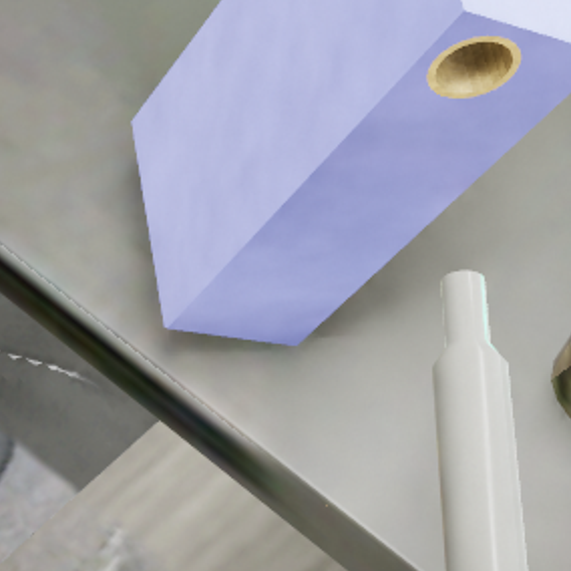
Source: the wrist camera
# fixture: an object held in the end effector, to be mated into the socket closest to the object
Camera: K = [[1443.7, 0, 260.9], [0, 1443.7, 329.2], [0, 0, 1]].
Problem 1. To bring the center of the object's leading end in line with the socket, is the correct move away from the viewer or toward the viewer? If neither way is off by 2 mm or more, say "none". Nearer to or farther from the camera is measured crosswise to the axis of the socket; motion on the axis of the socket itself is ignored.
none
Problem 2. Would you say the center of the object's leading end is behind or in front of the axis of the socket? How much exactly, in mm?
behind, 1.1 mm
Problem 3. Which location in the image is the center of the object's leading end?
(462, 281)
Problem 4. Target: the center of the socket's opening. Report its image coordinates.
(474, 68)
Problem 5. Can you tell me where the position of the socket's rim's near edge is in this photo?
(467, 44)
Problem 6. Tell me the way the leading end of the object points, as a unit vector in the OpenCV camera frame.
[-0.01, -0.89, 0.45]
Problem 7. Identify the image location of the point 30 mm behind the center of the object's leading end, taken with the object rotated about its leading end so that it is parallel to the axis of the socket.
(518, 481)
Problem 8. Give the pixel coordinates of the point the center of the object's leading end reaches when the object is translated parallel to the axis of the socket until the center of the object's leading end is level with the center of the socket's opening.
(410, 93)
